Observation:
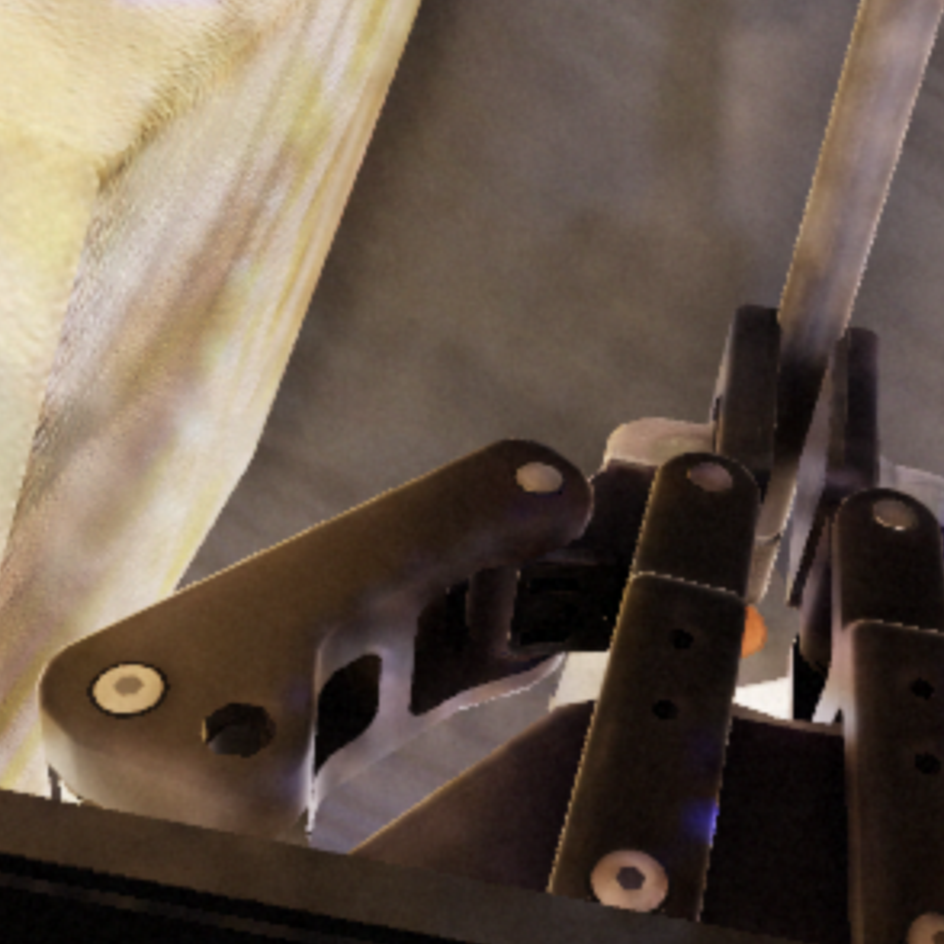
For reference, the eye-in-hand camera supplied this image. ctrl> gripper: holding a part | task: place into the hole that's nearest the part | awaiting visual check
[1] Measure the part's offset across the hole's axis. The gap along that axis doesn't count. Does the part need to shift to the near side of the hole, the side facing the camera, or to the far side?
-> near
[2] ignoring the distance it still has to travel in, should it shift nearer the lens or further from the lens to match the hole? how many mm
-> nearer the lens, 4.8 mm
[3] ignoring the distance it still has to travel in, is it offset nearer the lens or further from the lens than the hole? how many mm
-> further from the lens, 4.8 mm
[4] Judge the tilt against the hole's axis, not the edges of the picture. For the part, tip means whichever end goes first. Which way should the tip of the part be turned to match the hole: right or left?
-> Left
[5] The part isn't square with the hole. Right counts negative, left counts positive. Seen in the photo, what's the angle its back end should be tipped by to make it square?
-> -6°
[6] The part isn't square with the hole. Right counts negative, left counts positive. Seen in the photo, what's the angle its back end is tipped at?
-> 6°
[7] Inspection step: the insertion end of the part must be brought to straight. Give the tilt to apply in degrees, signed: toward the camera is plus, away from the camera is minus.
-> -3°
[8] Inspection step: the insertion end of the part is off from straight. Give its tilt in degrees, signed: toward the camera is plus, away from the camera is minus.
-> 3°
